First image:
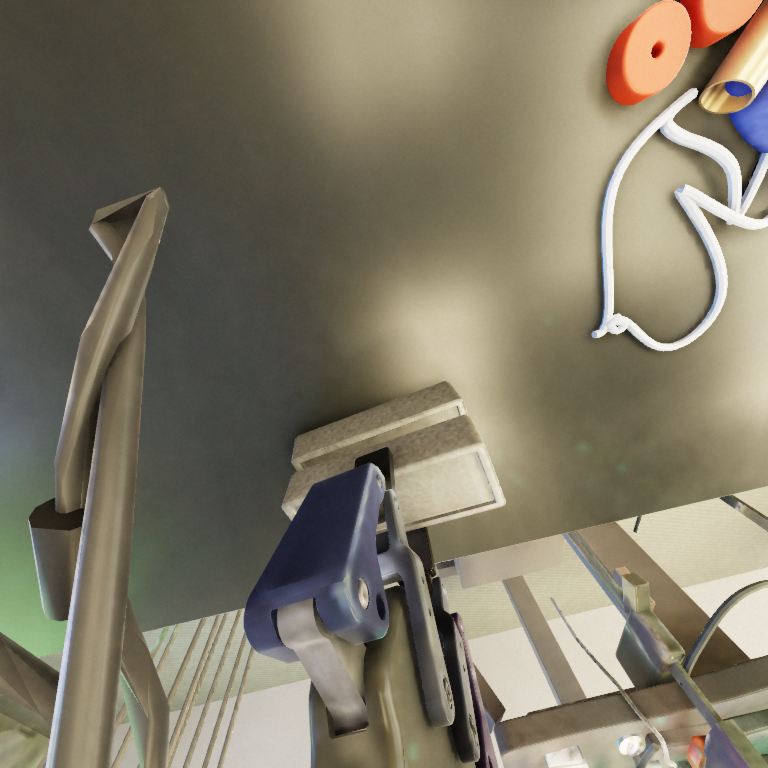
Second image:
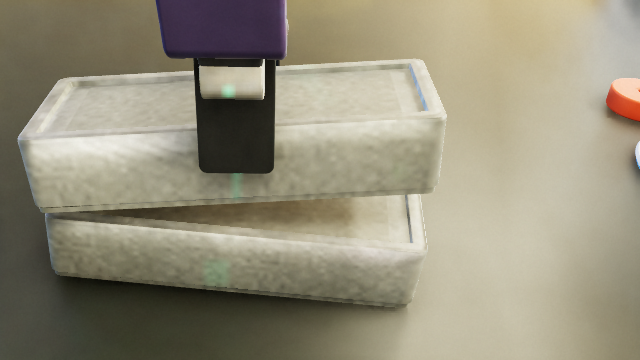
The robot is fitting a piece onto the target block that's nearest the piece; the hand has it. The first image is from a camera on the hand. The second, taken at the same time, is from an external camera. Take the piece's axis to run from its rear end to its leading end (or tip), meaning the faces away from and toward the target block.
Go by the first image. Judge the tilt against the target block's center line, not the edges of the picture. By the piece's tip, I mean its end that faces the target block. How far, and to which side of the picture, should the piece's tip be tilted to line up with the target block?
8° to the left
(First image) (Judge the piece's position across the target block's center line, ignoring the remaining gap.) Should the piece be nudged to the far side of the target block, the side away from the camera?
No
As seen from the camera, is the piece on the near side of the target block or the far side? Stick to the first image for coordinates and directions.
far
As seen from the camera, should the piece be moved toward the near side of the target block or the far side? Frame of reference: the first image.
near
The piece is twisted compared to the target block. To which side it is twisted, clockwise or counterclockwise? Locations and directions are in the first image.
Counterclockwise
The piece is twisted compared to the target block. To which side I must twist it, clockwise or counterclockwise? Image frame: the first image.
Clockwise
